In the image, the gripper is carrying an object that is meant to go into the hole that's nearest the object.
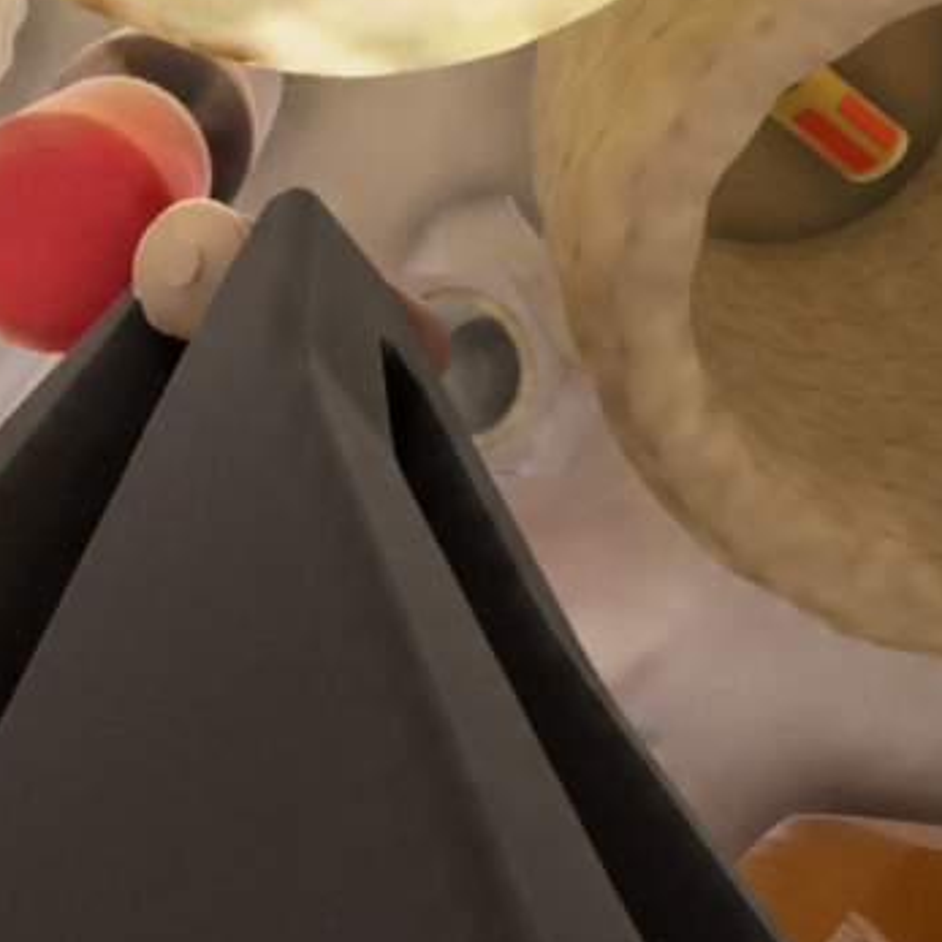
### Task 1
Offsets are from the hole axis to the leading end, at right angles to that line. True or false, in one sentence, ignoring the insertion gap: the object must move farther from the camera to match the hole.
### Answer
False, it must not move farther from the camera.
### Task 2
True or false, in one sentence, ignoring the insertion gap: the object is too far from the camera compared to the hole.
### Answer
True, it is too far from the camera.
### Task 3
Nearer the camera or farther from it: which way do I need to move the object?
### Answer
Nearer the camera.
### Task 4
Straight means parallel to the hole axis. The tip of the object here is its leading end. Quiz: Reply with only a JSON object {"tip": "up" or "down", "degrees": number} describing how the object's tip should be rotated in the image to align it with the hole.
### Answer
{"tip": "up", "degrees": 2}
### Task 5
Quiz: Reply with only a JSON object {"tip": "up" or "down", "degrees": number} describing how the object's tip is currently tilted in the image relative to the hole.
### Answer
{"tip": "down", "degrees": 2}
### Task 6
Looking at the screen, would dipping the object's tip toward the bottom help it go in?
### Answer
No
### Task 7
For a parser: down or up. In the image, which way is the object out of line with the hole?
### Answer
up
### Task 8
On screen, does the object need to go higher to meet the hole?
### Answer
No
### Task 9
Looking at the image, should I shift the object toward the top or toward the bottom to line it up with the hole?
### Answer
Shift it toward the bottom of the image.
